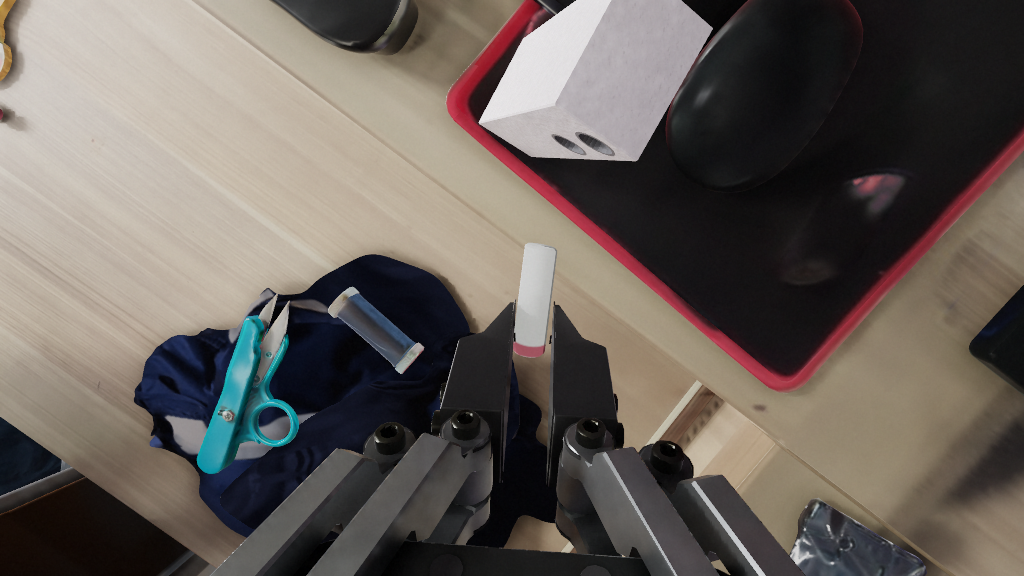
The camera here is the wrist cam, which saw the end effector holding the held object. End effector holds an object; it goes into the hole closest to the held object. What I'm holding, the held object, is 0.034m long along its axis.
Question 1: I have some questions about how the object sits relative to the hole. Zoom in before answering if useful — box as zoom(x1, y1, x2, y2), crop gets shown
zoom(400, 60, 700, 360)
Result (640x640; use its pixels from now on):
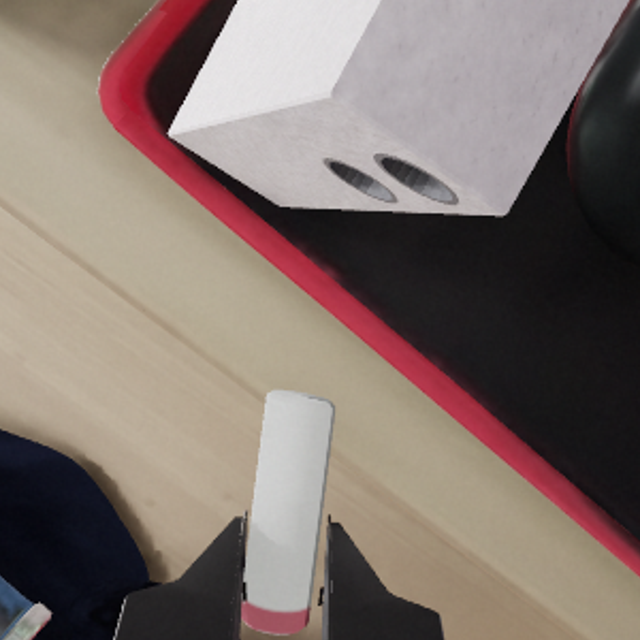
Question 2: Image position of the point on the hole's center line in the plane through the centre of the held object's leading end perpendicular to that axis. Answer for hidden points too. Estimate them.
(298, 390)
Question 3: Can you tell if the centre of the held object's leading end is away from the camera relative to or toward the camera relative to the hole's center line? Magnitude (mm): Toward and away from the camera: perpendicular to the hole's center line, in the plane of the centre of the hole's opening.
away, 0.4 mm
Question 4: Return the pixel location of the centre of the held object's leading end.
(301, 392)
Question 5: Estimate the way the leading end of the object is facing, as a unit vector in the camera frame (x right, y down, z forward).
[0.12, -0.99, -0.10]
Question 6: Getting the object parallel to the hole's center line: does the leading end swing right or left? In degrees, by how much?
right, 22°
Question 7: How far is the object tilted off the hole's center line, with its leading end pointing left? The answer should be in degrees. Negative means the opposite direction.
22
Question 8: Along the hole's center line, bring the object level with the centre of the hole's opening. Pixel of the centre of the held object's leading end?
(419, 182)
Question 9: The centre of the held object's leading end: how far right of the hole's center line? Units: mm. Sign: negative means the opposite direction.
0.6
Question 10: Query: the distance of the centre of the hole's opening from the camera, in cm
15.4 cm
